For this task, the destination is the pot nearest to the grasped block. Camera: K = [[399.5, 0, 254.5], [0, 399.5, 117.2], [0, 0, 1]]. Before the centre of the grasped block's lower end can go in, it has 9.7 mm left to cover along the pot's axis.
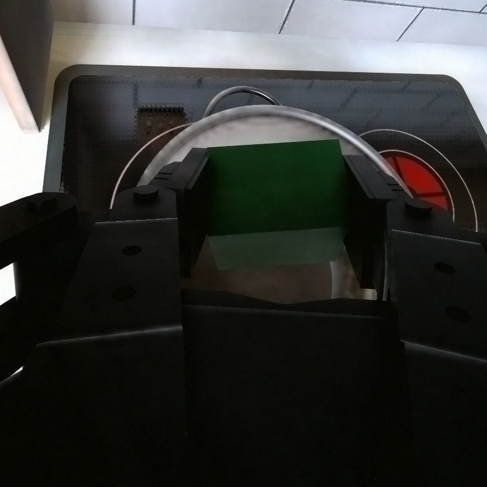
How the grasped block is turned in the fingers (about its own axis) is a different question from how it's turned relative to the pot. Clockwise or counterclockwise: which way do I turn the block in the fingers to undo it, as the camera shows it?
clockwise

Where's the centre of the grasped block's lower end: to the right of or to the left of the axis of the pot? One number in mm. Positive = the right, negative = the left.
-10.2

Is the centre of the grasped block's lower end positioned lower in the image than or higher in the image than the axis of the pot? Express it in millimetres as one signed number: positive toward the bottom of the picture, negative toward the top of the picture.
-2.1

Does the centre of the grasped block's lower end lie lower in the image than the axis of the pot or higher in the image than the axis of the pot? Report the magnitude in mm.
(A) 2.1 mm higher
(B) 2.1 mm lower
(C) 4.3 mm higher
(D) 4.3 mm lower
A

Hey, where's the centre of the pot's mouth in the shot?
[292, 242]

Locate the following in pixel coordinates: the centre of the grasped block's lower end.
[273, 226]

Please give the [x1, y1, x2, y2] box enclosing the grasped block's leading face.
[216, 188, 335, 270]

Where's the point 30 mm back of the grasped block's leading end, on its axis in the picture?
[276, 192]

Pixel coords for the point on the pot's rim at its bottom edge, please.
[302, 442]

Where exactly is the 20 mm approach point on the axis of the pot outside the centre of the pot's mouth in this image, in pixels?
[311, 226]

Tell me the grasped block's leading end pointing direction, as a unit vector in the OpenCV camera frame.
[0.00, 0.56, 0.83]

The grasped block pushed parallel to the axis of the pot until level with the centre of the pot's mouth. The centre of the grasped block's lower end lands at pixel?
[265, 234]

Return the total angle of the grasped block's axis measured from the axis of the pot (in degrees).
15 degrees
